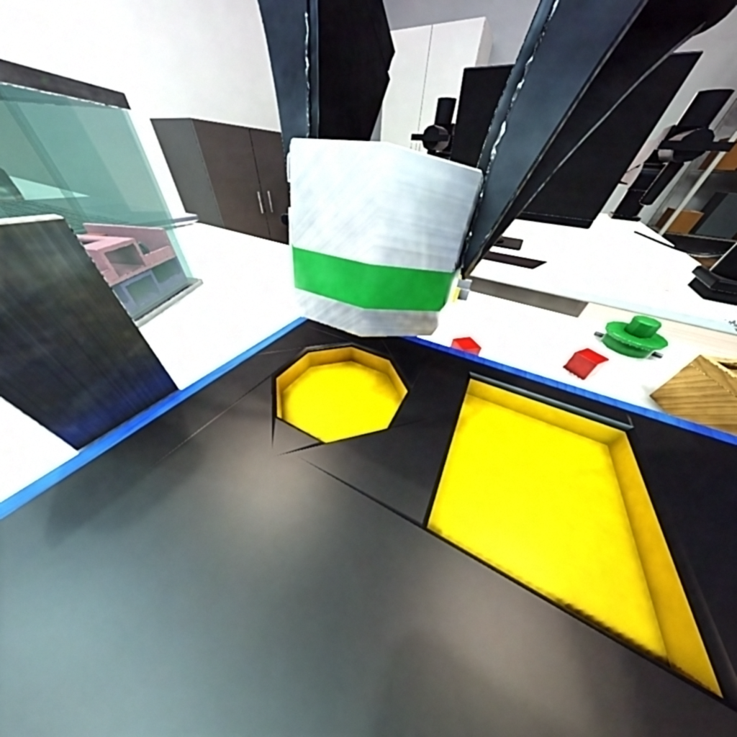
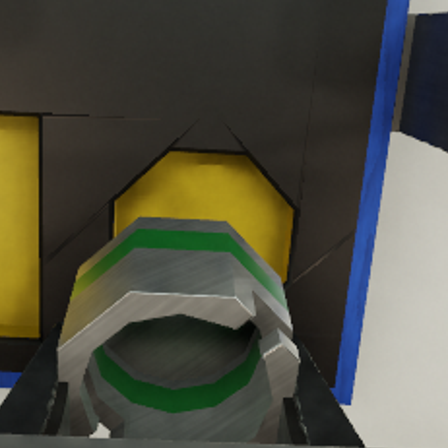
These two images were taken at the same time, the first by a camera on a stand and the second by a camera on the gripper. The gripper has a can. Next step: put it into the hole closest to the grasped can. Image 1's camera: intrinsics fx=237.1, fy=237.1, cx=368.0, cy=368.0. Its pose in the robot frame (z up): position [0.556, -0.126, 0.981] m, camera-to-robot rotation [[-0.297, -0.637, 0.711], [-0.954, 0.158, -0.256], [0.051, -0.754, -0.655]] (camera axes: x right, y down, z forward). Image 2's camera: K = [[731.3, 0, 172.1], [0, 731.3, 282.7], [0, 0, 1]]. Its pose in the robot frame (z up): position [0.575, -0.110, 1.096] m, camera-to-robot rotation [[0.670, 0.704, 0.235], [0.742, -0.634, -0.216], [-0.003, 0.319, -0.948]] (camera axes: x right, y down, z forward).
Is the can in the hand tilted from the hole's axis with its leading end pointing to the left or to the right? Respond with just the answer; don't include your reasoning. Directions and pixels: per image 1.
Left

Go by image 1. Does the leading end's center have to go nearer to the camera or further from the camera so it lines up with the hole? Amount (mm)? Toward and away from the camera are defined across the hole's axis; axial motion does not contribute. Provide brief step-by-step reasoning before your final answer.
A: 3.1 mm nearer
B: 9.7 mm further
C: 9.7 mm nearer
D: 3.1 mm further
Image 1: leading end at (368, 305), hole at (341, 381)
Image 2: leading end at (177, 307), hole at (201, 243)
Let g be the gap along the axis, d the offset away from image 1's camera, and s the offset to the right in image 1
s ≈ 8.1 mm
In image 1 it looks 21.2 mm out along the axis: 0.72 g + 0.69 d - 0.05 s = 21.2
In image 2 it looks 12.7 mm out along the axis: 0.27 g + 0.91 d + 0.32 s = 12.7
Solving: g = 27.1 mm, d = 3.1 mm
Answer: A

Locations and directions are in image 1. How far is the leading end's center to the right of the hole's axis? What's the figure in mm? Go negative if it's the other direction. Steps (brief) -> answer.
Leading end at (368, 305), hole at (341, 381)
Gap along the axis ≈ 27.0 mm
Pushed straight in, it lands at (364, 375)
Its miss has a component of 22.9 px to the right
Scale that way ≈ 2.82 px/mm
Offset = 22.9 / 2.82 = 8.1 mm
Answer: 8.1

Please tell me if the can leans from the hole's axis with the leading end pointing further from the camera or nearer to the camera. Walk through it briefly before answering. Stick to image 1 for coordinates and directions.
If it were straight, the can would be seen about 64° from end-on
It's seen about 73° from end-on
Its back end leans 73 - 64 = 9° further from the camera, so its leading end points nearer to the camera
Answer: Nearer
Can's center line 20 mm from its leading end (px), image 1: (380, 225)
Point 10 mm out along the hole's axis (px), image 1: (341, 358)
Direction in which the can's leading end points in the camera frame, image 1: [-0.14, 0.84, 0.52]
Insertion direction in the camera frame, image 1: [-0.05, 0.75, 0.65]
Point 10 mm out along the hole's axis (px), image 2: (202, 255)
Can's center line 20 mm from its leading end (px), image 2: (176, 362)
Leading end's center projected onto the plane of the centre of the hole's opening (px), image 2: (177, 269)
